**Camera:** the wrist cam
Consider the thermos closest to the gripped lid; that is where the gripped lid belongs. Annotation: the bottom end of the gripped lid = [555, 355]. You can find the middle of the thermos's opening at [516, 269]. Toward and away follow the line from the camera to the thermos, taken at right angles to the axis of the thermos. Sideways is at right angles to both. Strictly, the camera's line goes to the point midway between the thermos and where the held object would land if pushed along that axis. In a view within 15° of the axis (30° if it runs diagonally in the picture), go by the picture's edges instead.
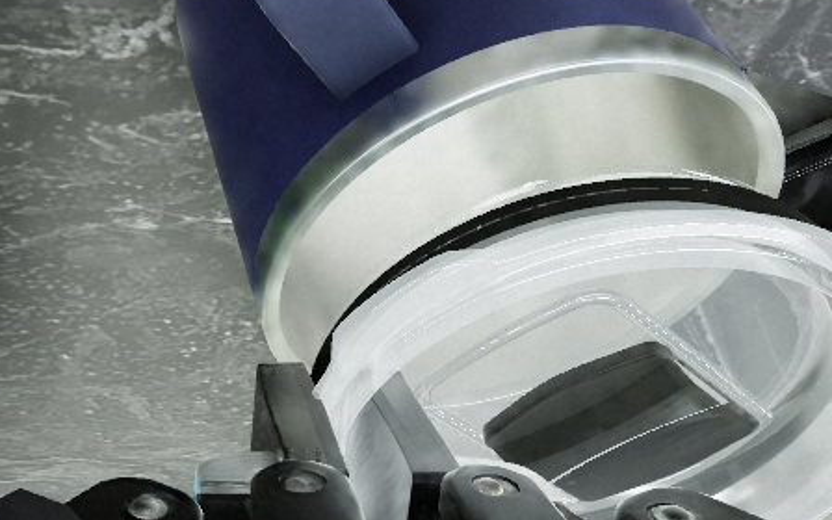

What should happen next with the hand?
Swing the gripped lid's rear end 3° right and 10° to the far side, pivoting on its leading end. Then guide it straight in.

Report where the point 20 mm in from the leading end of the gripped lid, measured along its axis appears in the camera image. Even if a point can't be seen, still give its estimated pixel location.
[593, 451]

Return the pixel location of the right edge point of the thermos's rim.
[770, 155]

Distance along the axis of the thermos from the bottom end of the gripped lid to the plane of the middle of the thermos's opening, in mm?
18.5 mm

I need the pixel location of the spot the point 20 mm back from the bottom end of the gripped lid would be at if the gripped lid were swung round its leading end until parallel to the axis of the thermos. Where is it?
[606, 459]

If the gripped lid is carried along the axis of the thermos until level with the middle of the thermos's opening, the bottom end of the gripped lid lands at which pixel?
[514, 271]
